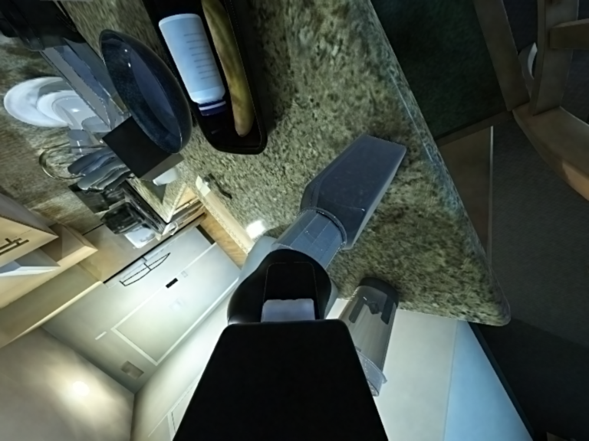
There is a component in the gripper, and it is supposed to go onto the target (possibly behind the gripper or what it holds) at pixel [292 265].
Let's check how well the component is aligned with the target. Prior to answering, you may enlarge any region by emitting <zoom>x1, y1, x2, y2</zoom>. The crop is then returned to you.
<zoom>250, 200, 380, 330</zoom>
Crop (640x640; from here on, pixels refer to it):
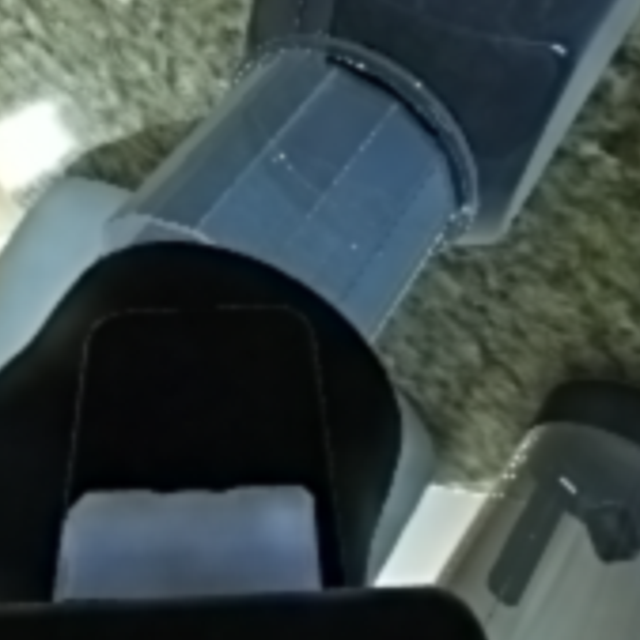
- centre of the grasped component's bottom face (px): [220, 392]
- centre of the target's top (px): [210, 321]
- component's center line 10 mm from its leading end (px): [189, 451]
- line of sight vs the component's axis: 50 degrees
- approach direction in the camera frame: [0.57, -0.60, 0.56]
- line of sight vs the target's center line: 66 degrees
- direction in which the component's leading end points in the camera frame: [0.37, -0.45, 0.81]
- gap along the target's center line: 10.6 mm
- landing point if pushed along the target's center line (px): [266, 331]
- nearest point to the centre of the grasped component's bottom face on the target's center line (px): [165, 378]
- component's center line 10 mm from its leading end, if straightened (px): [173, 456]

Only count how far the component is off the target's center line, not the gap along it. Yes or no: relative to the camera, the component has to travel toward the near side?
No

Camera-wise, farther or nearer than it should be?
Nearer

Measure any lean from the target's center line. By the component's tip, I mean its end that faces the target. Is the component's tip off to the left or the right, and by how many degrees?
The left, 6°

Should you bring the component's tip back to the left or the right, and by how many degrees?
The right, 6°

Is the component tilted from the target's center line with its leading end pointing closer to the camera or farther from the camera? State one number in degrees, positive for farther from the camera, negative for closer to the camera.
19

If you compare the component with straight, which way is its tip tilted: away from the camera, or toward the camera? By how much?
Away from the camera, 19 degrees
